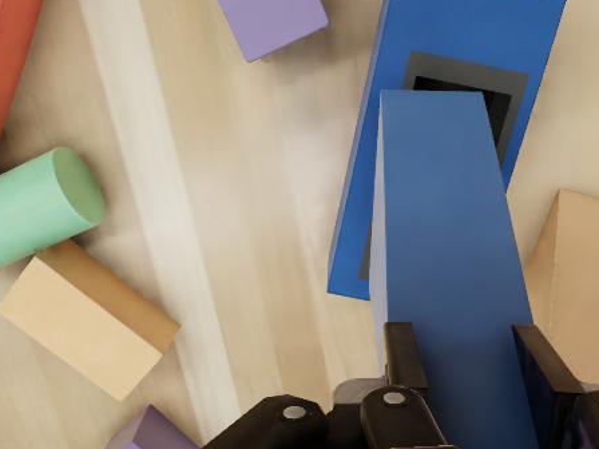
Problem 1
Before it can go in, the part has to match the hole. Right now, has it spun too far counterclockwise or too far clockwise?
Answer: counterclockwise

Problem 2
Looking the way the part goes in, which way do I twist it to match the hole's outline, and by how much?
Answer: Clockwise, 9°

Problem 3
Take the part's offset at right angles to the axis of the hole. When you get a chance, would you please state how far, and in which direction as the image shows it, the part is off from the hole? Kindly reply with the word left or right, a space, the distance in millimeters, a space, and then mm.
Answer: left 9 mm

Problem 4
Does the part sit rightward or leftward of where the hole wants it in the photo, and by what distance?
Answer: Leftward, 9 mm

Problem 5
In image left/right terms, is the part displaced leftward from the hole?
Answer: Yes
